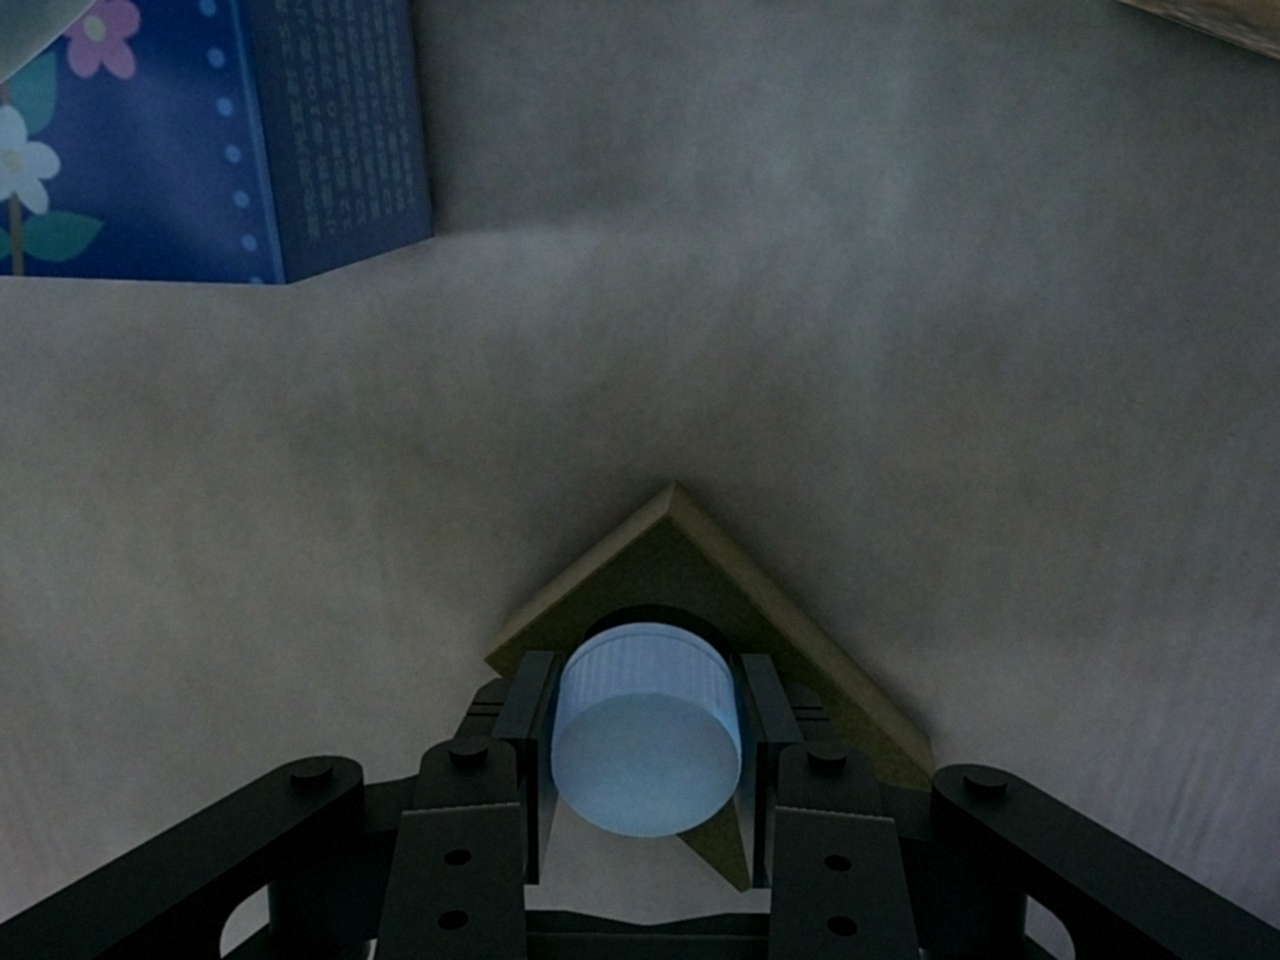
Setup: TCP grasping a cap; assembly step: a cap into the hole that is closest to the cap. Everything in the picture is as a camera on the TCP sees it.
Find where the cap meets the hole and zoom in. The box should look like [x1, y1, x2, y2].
[500, 500, 810, 810]
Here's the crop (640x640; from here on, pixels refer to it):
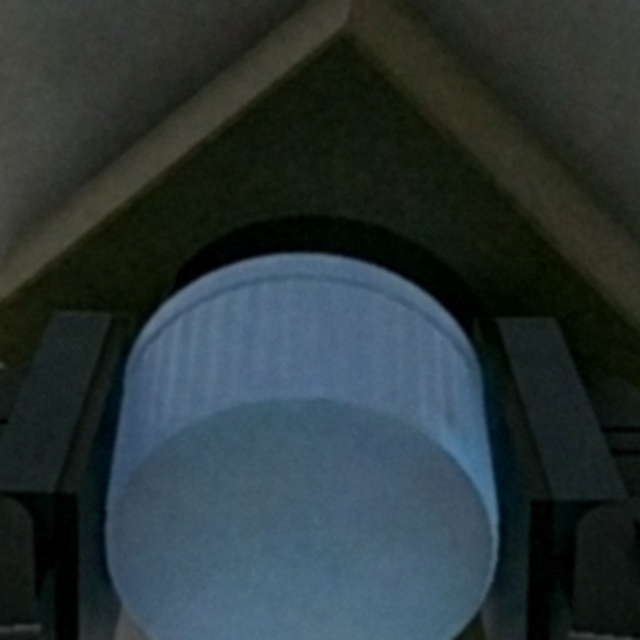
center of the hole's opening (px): [326, 367]
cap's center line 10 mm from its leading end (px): [301, 484]
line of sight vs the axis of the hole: 37.9°
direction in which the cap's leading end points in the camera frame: [0.01, -0.41, 0.91]
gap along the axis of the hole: 12.1 mm
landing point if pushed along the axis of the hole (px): [323, 319]
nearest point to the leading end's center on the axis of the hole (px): [306, 453]
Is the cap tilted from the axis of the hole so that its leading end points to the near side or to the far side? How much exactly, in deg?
1.6° to the far side
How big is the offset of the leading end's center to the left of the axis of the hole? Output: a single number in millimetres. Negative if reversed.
1.2
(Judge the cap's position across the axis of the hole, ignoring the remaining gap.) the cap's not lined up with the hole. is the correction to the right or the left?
to the right
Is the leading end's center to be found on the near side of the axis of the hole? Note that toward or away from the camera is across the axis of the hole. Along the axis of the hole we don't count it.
yes
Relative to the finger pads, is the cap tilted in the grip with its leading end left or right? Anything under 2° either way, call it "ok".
ok
